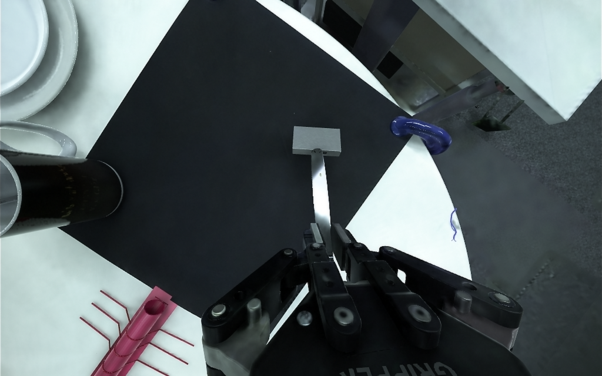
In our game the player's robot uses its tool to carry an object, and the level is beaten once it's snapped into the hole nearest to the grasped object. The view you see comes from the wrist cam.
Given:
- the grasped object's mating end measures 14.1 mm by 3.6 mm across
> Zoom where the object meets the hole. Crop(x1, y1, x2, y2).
crop(250, 90, 350, 190)
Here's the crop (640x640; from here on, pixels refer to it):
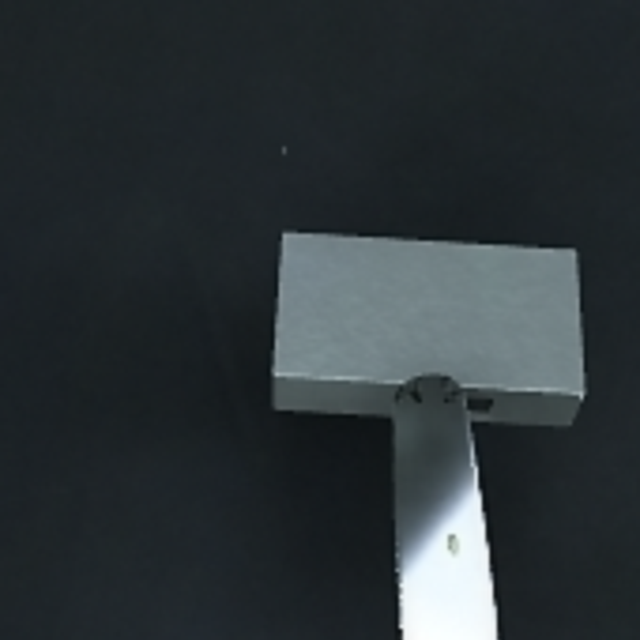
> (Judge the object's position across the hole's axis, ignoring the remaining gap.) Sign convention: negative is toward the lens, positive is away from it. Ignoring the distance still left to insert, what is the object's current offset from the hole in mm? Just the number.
-10.0
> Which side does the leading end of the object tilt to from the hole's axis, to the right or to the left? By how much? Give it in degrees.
Left, 5°
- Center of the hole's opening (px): (450,403)
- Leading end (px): (427,380)
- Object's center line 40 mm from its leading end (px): (446,583)
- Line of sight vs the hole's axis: 55°
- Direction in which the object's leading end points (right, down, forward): [-0.04, -0.90, 0.43]
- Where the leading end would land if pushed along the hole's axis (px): (427,370)
